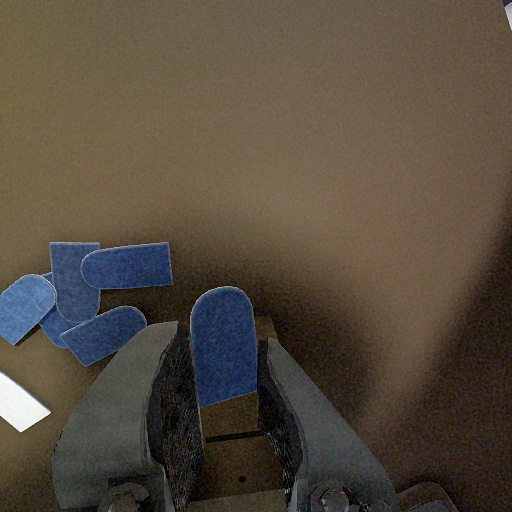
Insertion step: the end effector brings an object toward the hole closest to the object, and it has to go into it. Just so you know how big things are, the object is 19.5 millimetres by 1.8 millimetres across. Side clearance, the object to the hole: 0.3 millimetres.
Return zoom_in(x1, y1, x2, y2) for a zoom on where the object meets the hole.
zoom_in(50, 222, 340, 512)
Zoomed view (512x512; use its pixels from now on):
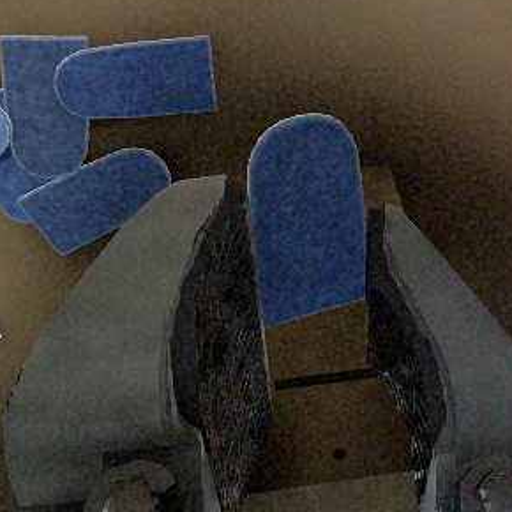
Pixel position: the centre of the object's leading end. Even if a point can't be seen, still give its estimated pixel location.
(315, 310)
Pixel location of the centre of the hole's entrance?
(329, 378)
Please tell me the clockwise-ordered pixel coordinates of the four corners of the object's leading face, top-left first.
(258, 323), (366, 291), (370, 298), (261, 330)
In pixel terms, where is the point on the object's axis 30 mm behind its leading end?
(303, 156)
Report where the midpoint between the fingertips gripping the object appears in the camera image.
(310, 212)
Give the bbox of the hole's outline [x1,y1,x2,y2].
[273, 365, 386, 391]
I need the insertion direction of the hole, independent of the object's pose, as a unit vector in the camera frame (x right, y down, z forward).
[0.05, 0.92, 0.40]
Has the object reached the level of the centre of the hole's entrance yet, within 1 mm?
no
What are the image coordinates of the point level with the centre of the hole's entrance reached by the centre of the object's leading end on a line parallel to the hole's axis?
(322, 388)
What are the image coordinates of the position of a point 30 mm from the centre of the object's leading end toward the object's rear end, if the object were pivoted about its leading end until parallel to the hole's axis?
(302, 156)
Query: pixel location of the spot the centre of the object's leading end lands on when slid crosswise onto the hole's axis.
(323, 300)
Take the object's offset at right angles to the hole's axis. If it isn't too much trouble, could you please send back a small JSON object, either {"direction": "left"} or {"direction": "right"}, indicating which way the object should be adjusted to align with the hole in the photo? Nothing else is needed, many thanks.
{"direction": "right"}
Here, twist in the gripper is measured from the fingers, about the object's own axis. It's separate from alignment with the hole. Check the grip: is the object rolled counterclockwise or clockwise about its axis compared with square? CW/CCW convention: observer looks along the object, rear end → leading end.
counterclockwise
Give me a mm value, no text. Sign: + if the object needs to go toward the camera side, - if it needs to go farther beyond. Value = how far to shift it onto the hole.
-2.3
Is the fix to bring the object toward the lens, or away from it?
Away from the lens, 2.3 mm.
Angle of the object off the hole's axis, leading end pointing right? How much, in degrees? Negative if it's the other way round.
0
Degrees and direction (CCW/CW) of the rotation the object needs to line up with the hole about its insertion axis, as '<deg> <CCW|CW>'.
14 CW
